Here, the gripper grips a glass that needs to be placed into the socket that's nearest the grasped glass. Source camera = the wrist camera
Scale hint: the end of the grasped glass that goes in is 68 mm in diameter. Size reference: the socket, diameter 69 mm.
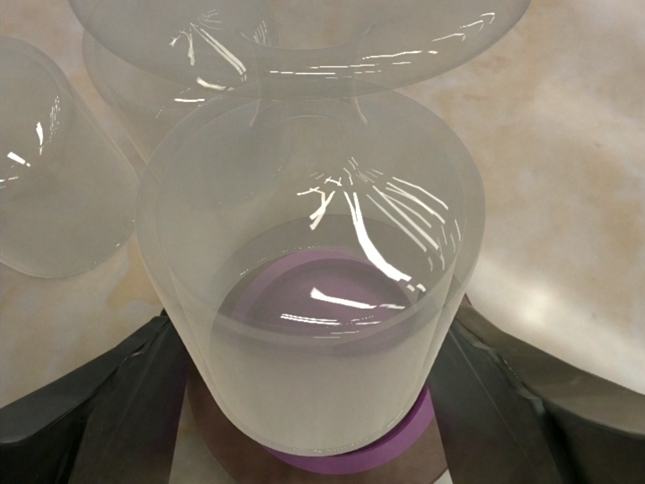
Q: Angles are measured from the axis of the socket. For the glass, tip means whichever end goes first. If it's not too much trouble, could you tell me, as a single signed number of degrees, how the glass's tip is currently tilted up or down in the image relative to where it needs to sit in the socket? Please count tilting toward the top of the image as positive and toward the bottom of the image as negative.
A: -16°
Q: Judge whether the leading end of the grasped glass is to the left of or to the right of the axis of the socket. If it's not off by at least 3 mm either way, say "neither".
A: Left
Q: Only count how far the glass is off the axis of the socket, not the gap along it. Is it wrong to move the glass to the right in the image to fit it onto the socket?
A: No
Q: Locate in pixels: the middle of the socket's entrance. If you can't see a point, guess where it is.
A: [335, 351]
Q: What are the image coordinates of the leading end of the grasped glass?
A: [316, 337]
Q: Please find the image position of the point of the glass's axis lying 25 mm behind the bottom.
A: [314, 296]
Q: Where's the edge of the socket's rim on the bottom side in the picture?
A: [336, 457]
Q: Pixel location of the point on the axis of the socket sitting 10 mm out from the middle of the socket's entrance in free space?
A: [335, 346]
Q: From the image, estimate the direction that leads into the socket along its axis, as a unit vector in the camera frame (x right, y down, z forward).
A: [0.00, 0.35, 0.94]
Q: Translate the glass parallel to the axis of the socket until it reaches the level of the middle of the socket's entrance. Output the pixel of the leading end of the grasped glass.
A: [316, 350]
